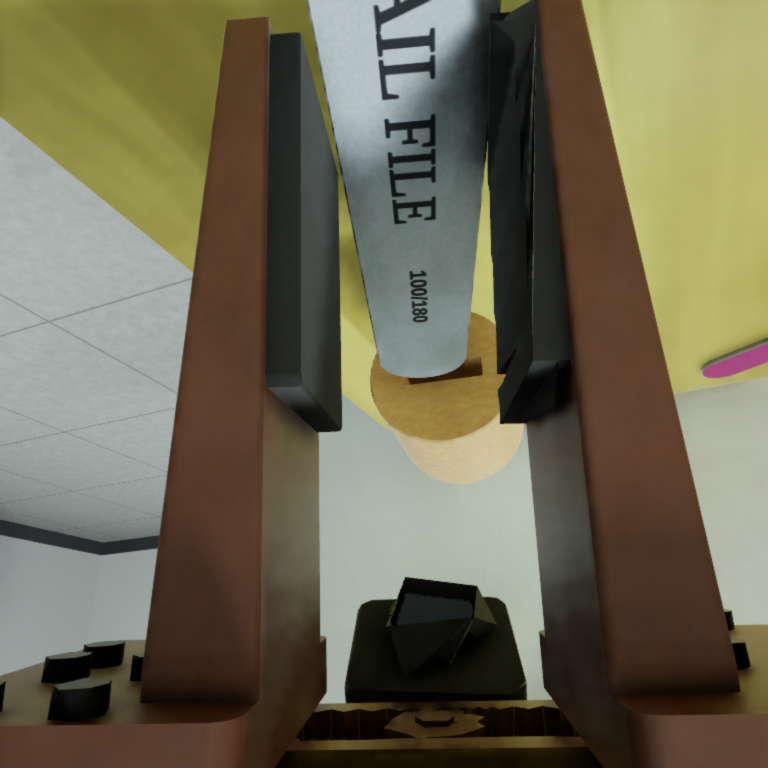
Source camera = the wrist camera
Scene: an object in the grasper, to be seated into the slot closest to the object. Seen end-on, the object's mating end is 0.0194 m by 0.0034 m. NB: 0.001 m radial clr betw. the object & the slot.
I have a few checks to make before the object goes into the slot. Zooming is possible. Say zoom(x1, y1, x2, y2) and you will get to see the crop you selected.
zoom(240, 140, 580, 480)
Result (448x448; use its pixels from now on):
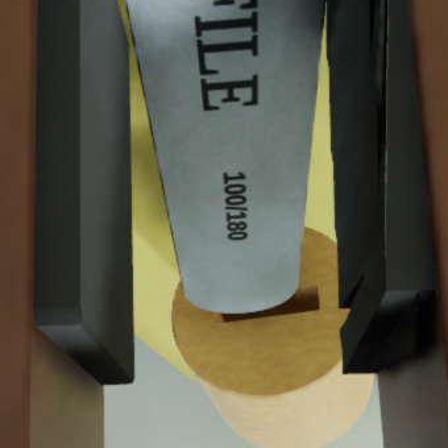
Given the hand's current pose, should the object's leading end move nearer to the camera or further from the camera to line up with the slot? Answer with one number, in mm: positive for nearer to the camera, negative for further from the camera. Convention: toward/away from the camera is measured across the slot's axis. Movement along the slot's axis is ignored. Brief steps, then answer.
Leading end at x=241, y=305, slot at x=265, y=304
Gap along the axis ≈ 16.8 mm
Pushed straight in, it lands at x=256, y=341
Its miss has a component of 30.6 px nearer to the camera
Scale that way ≈ 4.51 px/mm
Offset = 30.6 / 4.51 = 6.8 mm
Answer: -6.8
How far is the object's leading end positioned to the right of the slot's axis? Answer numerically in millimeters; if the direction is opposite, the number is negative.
-4.3
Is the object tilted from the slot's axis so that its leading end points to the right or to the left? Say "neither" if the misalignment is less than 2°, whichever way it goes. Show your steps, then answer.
Leading end at x=241, y=305
50 mm back along its center line: x=232, y=140
If it were straight, that would be at x=168, y=136
The difference has a component of 57.3 px to the right
At about 8.01 px/mm, that's 57.3 / 8.01 = 7.2 mm
Its tail end leans asin(7.2 / 50) = 8° that way, so its leading end points to the left
Answer: Left
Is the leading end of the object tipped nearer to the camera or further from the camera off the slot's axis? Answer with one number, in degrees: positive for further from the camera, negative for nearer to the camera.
4
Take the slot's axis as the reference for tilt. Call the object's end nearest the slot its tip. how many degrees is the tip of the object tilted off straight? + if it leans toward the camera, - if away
-4°
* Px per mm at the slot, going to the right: 5.0
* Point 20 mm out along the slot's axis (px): x=247, y=257
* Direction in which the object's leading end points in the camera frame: [0.08, 0.39, 0.92]
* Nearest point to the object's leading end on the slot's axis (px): x=251, y=265
